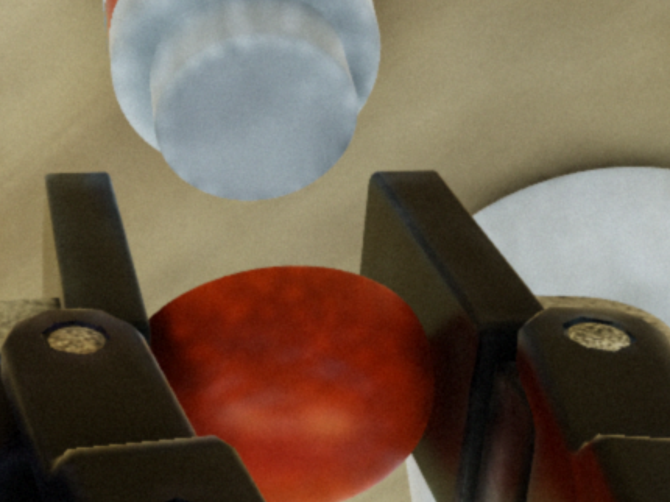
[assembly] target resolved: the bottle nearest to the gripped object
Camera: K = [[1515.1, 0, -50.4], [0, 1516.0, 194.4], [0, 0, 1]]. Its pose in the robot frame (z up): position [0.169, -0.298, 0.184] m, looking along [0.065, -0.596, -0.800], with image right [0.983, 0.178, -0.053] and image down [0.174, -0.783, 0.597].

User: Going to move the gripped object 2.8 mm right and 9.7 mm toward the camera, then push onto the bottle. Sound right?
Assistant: Not yet. Swing the gripped object's rear end 9° toward the camera, pivoting on its leading end. Then make that move, and guide it straight on.
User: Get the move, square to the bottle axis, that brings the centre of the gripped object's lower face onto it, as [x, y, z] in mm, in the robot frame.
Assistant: [-1.5, 10.0, 0.0]
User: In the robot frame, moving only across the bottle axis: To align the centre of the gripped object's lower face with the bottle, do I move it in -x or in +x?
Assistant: -x
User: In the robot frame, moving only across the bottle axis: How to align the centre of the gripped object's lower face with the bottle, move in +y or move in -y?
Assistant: +y
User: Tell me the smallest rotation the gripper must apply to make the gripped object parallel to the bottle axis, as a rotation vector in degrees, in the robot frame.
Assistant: [-8, -5, 0]
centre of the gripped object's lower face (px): [271, 363]
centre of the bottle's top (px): [256, 123]
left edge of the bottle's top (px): [155, 142]
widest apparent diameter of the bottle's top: 206 px
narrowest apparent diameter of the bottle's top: 165 px
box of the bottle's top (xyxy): [154, 37, 359, 203]
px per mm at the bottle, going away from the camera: 7.5
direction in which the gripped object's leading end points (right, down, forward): [-0.01, -0.71, 0.71]
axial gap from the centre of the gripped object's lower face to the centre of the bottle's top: 27.4 mm
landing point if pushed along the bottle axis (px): [242, 197]
